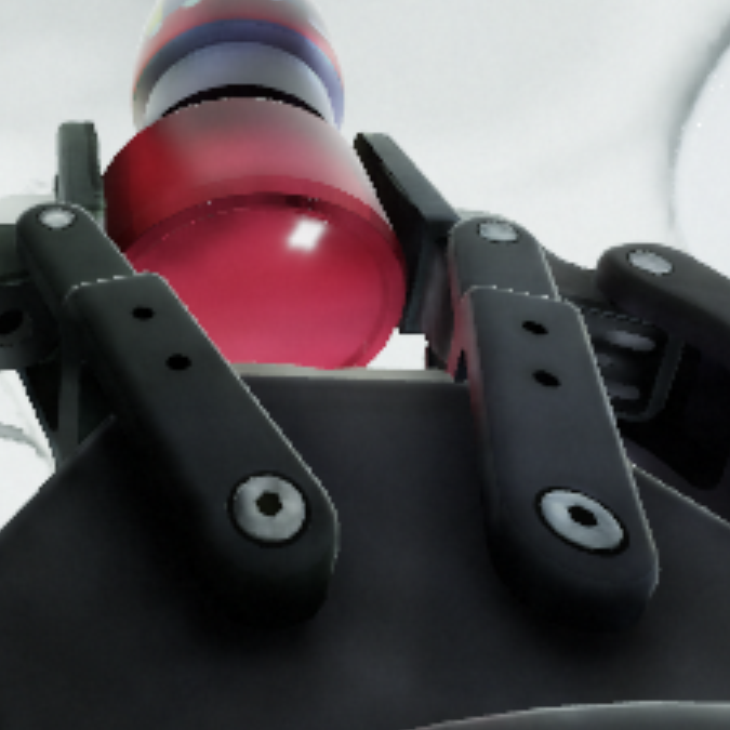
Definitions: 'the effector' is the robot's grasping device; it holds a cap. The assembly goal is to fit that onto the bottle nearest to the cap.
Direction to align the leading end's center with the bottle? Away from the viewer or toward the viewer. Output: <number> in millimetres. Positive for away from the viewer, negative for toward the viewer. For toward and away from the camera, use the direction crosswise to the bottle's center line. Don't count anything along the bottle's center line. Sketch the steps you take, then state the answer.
Leading end at [227, 211], bottle at [239, 171]
Gap along the axis ≈ 16.7 mm
Pushed straight on, it lands at [225, 161]
Its miss has a component of 10.2 px toward the viewer
Scale that way ≈ 3.9 px/mm
Offset = 10.2 / 3.9 = 2.6 mm
Answer: 2.6
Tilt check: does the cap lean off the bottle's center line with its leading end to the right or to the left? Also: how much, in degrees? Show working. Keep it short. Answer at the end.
Leading end at [227, 211]
20 mm back along its center line: [242, 283]
If it were straight, that would be at [230, 285]
The difference has a component of 11.6 px to the right
At about 5.95 px/mm, that's 11.6 / 5.95 = 1.9 mm
Its tail end leans asin(1.9 / 20) = 5° that way, so its leading end points to the left
Answer: left, 5°
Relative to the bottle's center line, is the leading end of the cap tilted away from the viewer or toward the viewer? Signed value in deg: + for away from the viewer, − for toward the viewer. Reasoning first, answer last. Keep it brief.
Leading end at [227, 211]
20 mm back along its center line: [242, 283]
If it were straight, that would be at [230, 285]
The difference has a component of 1.1 px toward the viewer
At about 4.35 px/mm, that's 1.1 / 4.35 = 0.3 mm
Its tail end leans asin(0.3 / 20) = 1° that way, so its leading end points away from the viewer
Answer: 1
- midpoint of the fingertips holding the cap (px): [219, 163]
